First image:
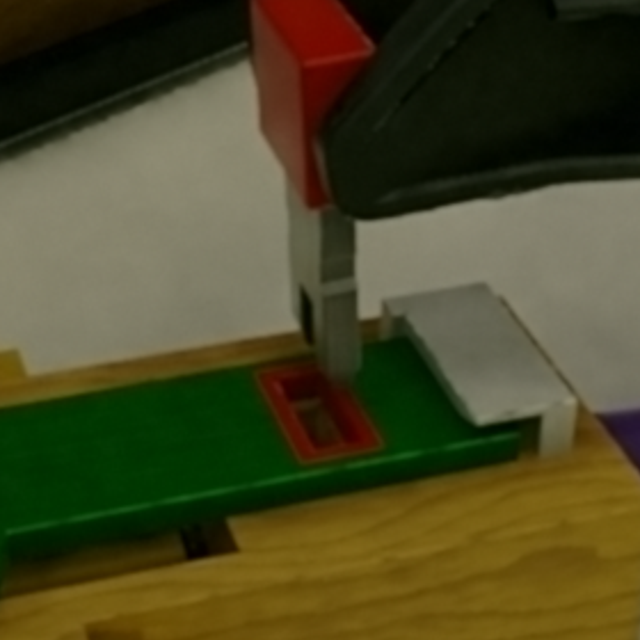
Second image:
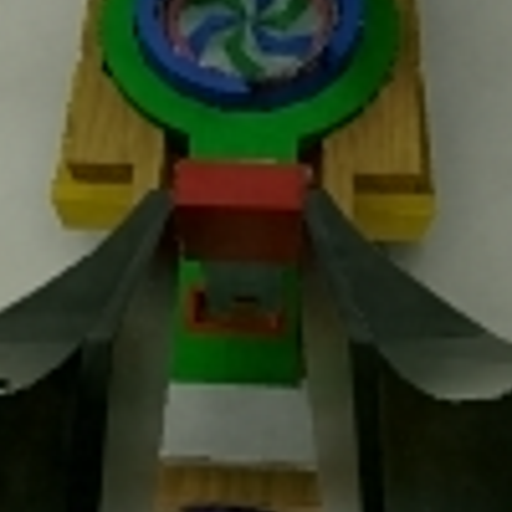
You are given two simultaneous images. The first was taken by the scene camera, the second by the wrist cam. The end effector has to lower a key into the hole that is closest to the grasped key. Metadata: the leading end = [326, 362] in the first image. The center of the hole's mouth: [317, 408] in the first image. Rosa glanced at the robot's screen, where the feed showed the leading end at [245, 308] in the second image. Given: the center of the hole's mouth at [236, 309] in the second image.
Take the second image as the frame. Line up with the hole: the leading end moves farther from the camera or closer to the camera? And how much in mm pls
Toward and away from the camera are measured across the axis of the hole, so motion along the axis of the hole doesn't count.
2 mm farther
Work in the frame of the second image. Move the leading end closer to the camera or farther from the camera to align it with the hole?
Farther
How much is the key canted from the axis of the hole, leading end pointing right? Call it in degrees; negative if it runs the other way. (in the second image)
1.2
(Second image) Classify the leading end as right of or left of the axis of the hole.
Right
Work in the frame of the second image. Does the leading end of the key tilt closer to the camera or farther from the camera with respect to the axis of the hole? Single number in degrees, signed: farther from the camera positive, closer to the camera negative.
-3.1
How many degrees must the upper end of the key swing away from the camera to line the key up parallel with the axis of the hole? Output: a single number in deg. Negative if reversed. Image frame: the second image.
-3.1
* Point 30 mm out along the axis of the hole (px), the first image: [318, 221]
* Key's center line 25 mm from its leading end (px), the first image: [320, 208]
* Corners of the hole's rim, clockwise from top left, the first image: [276, 379], [319, 371], [359, 439], [314, 448]
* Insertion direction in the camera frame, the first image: [0.00, 0.81, 0.58]
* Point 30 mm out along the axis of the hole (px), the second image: [234, 255]
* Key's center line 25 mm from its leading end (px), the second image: [242, 256]
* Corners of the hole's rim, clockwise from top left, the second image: [198, 294], [274, 297], [274, 324], [196, 321]
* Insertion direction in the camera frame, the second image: [0.01, 0.51, 0.86]
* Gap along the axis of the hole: 6 mm
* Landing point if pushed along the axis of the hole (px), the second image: [245, 318]
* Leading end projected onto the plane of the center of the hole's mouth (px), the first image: [325, 397]
